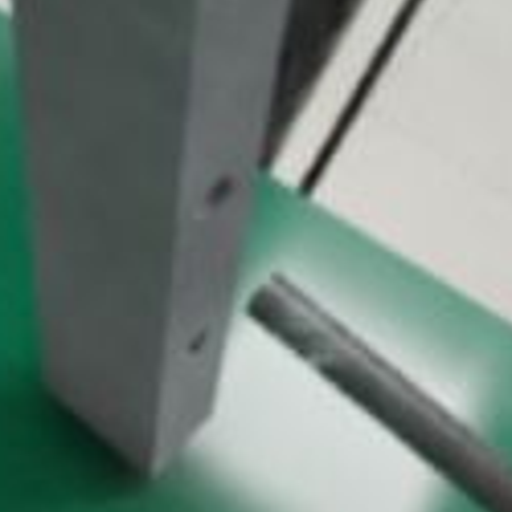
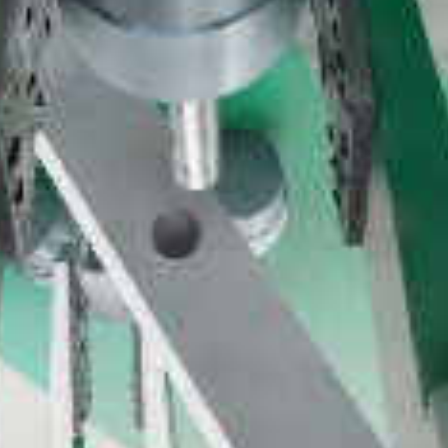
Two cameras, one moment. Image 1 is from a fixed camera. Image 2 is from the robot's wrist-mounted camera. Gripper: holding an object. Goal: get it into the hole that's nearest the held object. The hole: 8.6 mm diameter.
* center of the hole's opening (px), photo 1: (216, 196)
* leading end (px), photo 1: (263, 293)
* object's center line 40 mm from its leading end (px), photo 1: (481, 472)
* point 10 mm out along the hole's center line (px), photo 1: (267, 236)
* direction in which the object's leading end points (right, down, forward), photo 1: [-0.76, -0.59, 0.27]
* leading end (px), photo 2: (196, 166)
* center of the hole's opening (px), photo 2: (176, 233)
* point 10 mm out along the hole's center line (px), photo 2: (172, 212)
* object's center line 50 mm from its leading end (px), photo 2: (185, 20)
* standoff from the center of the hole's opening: 15.0 mm
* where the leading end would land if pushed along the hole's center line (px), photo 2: (200, 200)
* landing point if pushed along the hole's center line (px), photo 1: (186, 232)

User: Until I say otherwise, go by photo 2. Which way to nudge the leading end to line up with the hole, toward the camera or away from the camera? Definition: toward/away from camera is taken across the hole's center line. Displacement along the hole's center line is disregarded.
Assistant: toward

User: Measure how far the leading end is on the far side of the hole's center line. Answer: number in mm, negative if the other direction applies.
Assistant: 4.9

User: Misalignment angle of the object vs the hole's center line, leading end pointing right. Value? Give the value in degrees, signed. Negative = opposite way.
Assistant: -1

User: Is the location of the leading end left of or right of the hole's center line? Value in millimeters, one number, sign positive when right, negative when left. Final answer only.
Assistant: 5.0

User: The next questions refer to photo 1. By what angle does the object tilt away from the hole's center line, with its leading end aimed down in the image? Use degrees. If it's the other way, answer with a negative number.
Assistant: -1
